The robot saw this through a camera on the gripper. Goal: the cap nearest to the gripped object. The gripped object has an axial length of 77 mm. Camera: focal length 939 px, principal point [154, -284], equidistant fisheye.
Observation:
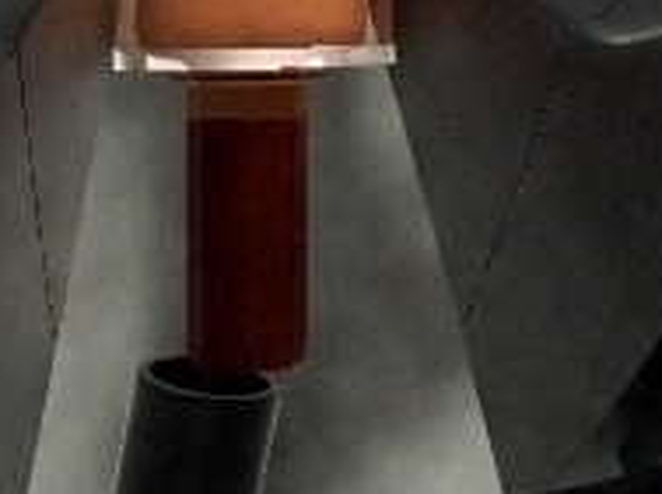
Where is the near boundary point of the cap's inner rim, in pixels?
[204, 394]
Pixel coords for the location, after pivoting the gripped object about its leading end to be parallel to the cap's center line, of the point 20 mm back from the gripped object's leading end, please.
[276, 184]
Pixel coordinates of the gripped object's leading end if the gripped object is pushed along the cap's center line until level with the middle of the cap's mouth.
[238, 398]
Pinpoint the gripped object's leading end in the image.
[246, 357]
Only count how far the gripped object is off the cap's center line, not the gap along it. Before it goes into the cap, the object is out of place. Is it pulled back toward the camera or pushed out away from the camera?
Pulled back
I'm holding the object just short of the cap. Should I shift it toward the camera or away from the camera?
I should shift it away from the camera.
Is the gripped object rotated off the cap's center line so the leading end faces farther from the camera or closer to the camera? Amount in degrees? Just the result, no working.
2° farther
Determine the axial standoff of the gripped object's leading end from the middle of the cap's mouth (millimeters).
5.0
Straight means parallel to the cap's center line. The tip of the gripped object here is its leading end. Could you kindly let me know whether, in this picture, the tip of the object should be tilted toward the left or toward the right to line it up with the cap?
The tip should be tilted toward the left.
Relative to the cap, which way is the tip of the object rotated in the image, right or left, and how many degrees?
Right, 9 degrees
